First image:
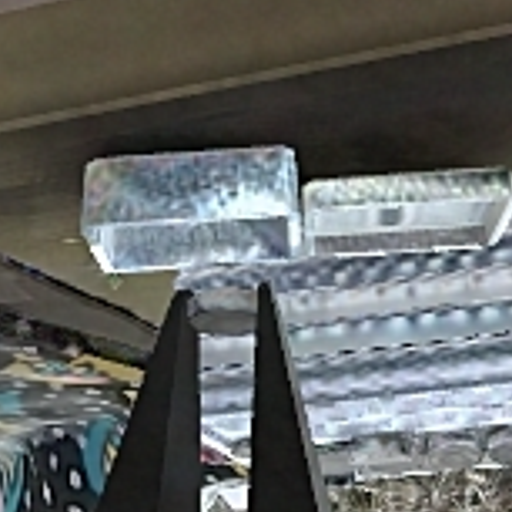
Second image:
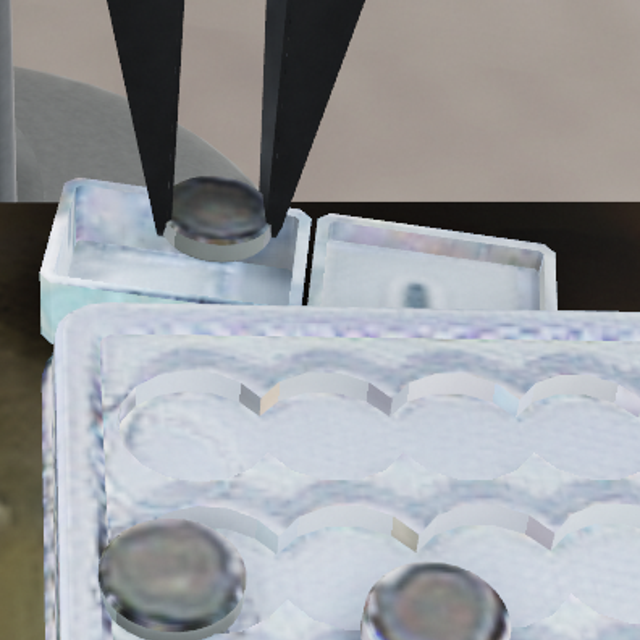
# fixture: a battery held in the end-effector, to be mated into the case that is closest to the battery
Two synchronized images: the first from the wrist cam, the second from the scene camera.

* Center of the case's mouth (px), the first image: [196, 244]
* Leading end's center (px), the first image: [229, 298]
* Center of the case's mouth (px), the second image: [180, 244]
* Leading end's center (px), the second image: [215, 232]
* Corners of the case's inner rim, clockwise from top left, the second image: [76, 184], [300, 216], [288, 308], [52, 275]
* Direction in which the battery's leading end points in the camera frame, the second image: [-0.14, 0.65, 0.74]
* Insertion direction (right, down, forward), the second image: [-0.15, 0.63, 0.76]
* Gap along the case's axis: 5.8 mm
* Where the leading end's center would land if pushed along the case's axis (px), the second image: [212, 276]
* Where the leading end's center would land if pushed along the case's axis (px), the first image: [228, 253]
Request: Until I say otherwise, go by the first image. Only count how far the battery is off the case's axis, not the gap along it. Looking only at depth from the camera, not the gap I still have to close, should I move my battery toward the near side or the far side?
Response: Toward the near side.
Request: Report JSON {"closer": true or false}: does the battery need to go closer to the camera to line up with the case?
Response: {"closer": true}
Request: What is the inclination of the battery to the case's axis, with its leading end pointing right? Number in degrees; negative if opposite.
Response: 1
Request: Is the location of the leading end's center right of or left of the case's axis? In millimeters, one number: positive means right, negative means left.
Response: 4.2
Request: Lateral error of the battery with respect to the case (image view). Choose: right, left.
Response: Right
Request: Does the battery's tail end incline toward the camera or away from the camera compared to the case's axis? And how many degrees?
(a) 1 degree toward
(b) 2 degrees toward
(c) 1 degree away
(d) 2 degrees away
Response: b
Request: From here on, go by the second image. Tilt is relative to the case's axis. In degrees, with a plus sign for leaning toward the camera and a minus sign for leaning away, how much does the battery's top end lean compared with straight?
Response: -2°
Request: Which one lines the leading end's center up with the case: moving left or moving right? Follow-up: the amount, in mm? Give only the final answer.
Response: Left, 3.6 mm
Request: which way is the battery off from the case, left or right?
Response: right
